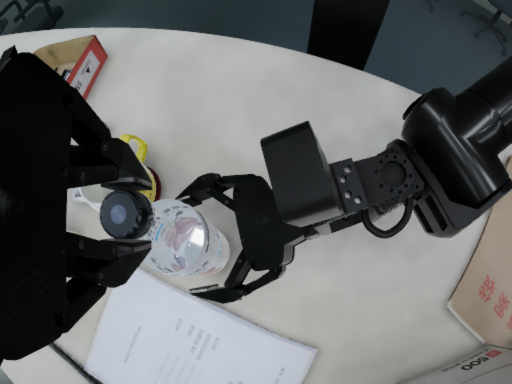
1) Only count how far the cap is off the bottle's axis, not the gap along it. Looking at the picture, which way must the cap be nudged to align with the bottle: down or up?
Down

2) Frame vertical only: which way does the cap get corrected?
Toward the bottom

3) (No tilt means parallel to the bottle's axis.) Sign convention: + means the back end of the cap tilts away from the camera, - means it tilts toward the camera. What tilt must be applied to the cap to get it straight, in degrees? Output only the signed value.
+5

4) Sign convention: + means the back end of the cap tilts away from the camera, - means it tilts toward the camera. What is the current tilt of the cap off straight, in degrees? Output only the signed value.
-5

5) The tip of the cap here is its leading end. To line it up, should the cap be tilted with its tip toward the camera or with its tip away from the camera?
Tilt it 5° with its tip toward the camera.

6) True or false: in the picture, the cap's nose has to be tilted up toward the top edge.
False

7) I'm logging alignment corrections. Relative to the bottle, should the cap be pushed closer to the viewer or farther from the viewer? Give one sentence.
It should be pushed closer to the viewer.

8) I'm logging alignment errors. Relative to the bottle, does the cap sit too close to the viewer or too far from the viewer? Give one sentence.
It sits too far from the viewer.
